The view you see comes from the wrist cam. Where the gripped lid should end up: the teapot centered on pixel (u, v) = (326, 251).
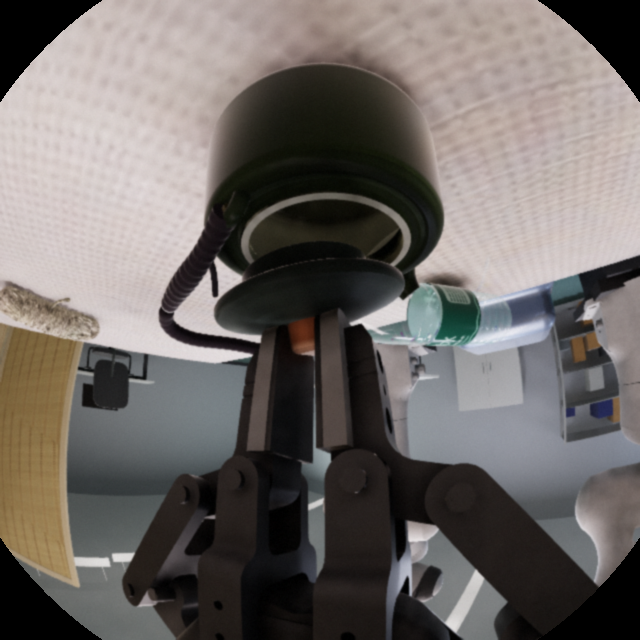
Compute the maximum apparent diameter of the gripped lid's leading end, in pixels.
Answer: 125
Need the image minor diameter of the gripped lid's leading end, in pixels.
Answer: 52
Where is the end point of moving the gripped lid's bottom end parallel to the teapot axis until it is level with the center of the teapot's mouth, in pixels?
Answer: [304, 252]
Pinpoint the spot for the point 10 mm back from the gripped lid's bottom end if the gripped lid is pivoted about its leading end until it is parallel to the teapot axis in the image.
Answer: [304, 301]
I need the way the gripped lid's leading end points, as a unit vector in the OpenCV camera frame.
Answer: [-0.19, -0.95, 0.23]
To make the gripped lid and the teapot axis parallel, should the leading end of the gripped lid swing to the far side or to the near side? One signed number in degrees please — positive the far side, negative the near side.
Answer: 3
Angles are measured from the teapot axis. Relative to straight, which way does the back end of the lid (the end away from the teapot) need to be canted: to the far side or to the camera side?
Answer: Camera side
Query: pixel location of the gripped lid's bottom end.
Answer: [304, 273]
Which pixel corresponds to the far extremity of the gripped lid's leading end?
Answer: [306, 294]
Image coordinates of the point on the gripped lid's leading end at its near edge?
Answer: [301, 241]
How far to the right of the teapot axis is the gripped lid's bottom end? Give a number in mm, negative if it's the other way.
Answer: -7.7
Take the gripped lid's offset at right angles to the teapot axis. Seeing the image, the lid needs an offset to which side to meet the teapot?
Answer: The right
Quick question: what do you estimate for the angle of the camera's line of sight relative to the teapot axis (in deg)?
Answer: 59
